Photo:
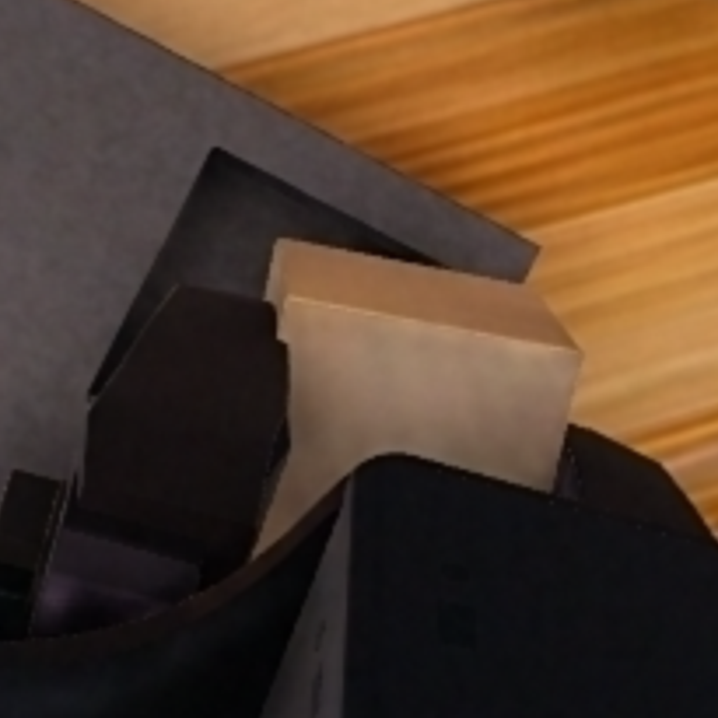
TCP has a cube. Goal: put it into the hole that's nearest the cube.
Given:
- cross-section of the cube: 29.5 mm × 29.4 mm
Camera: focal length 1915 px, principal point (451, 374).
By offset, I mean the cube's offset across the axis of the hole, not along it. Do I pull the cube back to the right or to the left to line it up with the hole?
left
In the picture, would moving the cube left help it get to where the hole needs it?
Yes
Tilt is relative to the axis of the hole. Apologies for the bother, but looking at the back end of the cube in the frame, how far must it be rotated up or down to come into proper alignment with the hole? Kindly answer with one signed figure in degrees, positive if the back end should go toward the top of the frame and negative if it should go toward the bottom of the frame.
+11.8°
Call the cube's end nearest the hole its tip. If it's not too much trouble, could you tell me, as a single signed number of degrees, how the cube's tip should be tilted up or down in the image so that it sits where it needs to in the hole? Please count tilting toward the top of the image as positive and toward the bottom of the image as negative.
-11.8°
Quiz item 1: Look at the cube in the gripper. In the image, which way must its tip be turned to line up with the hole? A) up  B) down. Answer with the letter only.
B
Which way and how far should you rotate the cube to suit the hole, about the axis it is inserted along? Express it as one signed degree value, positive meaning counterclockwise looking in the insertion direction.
-16.4°
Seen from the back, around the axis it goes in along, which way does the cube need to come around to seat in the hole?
Clockwise
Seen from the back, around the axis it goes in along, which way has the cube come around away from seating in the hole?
Counterclockwise
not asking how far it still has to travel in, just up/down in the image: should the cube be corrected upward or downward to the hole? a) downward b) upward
b
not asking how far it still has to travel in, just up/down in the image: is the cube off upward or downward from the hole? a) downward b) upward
a
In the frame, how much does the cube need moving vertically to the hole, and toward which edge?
5.6 mm, toward the top edge
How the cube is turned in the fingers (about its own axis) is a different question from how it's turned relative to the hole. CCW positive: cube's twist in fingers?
+6.0°
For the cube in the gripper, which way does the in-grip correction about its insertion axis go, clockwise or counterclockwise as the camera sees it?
clockwise
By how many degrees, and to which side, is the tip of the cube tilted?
3.6° to the right
